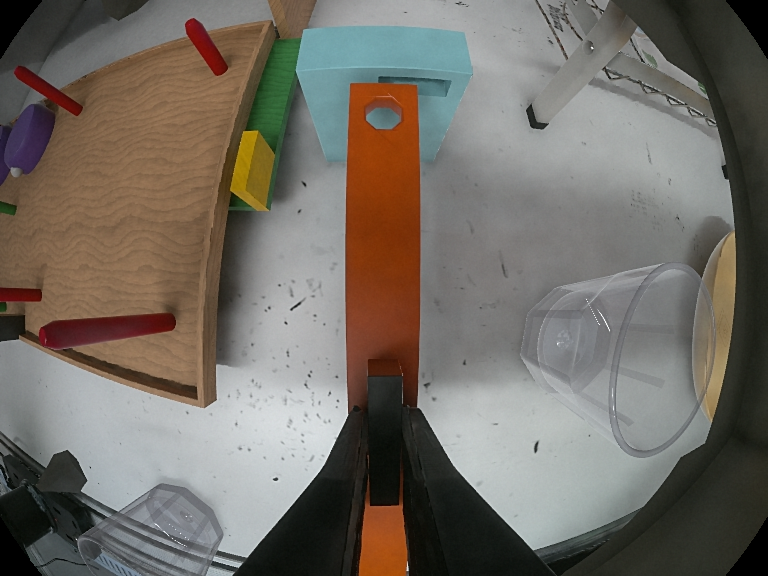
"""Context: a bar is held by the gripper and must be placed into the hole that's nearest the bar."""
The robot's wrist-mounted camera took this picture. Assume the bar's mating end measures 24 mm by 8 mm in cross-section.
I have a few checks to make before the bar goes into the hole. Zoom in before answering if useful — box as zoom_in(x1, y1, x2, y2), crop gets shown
zoom_in(220, 0, 580, 360)
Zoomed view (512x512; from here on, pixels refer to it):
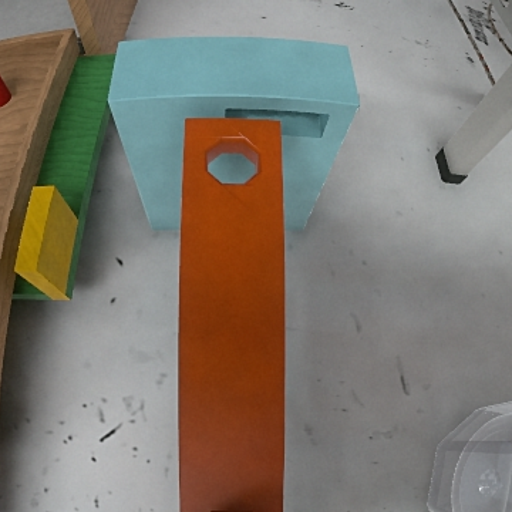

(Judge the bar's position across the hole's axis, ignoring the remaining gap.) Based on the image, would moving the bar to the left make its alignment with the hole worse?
Yes

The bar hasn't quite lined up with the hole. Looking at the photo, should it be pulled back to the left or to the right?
It should be pulled back to the right.

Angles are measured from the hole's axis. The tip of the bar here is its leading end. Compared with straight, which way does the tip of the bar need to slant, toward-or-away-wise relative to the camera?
Away from the camera

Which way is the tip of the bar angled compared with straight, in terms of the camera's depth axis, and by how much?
Toward the camera, 5°

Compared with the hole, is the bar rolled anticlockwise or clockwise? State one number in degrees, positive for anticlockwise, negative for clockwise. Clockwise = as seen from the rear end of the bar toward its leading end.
-1

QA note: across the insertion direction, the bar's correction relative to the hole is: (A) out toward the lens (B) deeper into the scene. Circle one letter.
B

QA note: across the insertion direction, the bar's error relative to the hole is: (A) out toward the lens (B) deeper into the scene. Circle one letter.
A
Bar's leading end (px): (232, 125)
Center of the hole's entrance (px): (275, 123)
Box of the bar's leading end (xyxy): [184, 117, 280, 135]
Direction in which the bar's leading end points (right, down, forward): [0.00, -1.00, -0.07]
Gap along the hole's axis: 3.5 mm
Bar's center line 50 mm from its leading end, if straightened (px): (234, 306)
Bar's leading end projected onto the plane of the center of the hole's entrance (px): (232, 116)
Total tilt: 5 degrees
